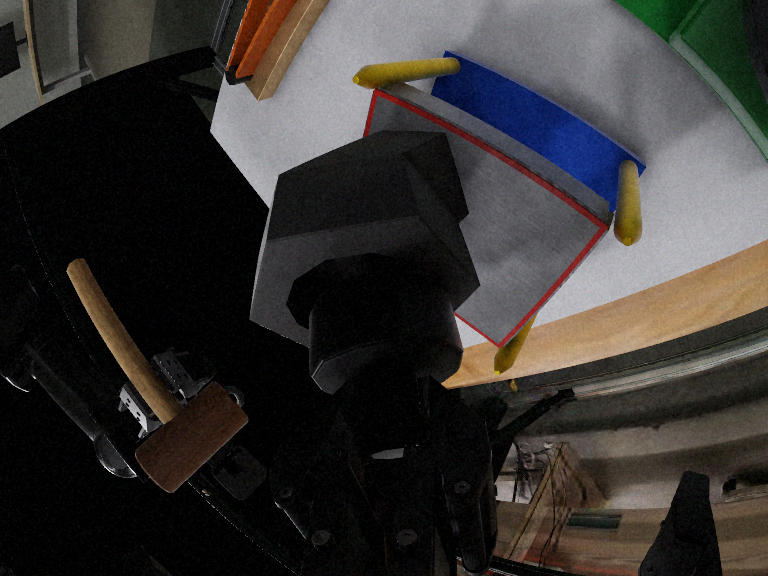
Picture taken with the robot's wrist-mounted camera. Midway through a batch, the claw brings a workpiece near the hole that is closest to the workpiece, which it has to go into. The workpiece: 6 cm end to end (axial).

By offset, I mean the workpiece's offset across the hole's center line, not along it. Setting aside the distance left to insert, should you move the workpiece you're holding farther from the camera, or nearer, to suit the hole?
Nearer
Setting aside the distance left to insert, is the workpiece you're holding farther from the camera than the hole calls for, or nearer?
Farther
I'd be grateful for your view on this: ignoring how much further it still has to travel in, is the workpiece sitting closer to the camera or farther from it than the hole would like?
farther
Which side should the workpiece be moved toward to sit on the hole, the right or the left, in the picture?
left
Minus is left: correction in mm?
-7.3 mm
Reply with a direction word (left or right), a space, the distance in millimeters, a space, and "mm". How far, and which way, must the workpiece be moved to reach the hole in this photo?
left 7.3 mm
